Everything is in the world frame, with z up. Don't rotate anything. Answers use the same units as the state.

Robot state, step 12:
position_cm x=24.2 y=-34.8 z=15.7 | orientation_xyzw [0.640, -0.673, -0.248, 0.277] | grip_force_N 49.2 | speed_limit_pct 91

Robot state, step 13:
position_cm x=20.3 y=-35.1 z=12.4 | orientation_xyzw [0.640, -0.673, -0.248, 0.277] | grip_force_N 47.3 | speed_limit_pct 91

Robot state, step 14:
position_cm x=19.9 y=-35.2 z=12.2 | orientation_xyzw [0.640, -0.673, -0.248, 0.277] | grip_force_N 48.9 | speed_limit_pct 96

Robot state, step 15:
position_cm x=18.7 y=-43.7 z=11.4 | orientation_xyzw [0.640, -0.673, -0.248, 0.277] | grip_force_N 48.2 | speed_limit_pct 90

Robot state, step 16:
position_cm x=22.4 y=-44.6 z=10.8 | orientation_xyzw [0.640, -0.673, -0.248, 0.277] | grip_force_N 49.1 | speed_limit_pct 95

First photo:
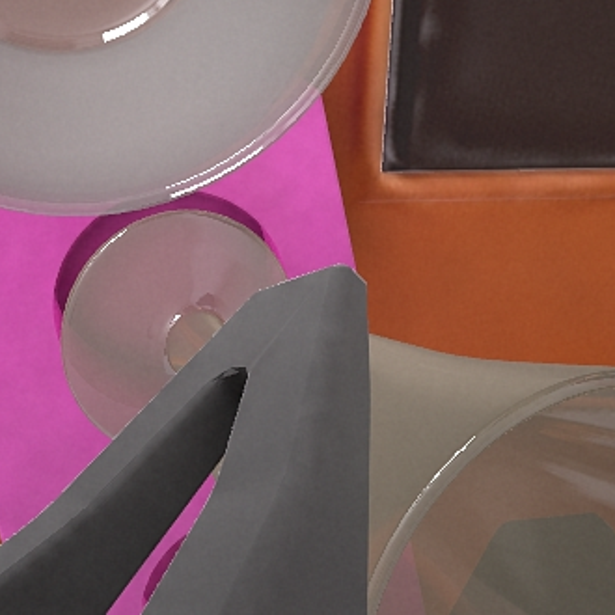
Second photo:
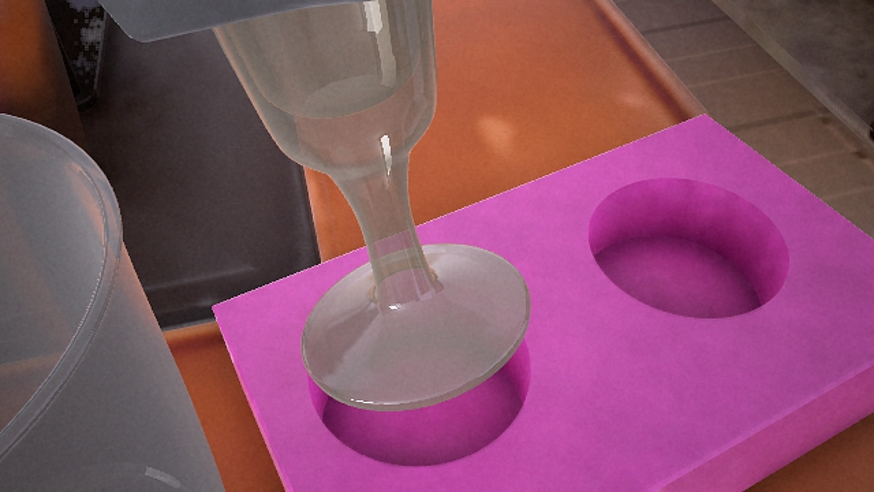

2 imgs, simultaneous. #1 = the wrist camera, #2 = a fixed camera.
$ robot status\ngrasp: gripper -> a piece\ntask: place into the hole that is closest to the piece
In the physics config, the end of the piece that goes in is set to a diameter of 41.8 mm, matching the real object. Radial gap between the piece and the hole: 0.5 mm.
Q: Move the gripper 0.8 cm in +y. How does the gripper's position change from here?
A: x=0.0 y=0.8 z=0.0

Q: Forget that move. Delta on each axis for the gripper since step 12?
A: x=-1.8 y=-9.8 z=-4.9

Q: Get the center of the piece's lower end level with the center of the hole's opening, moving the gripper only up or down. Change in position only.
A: x=0.0 y=0.0 z=-1.3
